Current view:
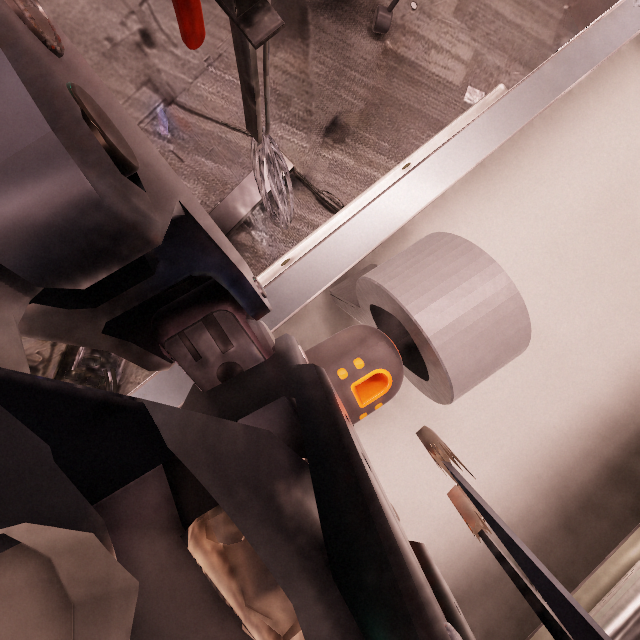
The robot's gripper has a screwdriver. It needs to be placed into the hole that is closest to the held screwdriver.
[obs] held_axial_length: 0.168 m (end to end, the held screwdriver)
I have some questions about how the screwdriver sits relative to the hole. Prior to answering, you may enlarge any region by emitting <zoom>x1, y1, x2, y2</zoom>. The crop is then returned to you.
<zoom>310, 260, 480, 430</zoom>
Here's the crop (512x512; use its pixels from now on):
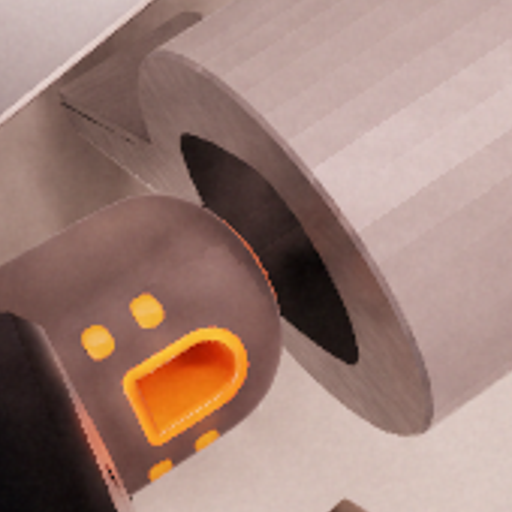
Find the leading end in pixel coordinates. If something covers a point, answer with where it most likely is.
(247, 261)
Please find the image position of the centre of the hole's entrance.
(263, 245)
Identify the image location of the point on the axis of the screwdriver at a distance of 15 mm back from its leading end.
(153, 322)
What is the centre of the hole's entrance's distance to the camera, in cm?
12.7 cm
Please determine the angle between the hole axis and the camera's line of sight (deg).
74.7
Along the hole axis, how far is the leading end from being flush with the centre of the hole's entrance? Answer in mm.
3.8 mm
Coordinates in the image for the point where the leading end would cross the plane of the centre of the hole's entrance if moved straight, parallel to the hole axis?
(271, 245)
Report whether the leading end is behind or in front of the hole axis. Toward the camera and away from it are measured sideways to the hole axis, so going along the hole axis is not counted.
in front
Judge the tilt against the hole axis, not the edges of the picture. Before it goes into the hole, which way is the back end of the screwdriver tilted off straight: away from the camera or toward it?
The back end is tilted 6.7° toward the camera.
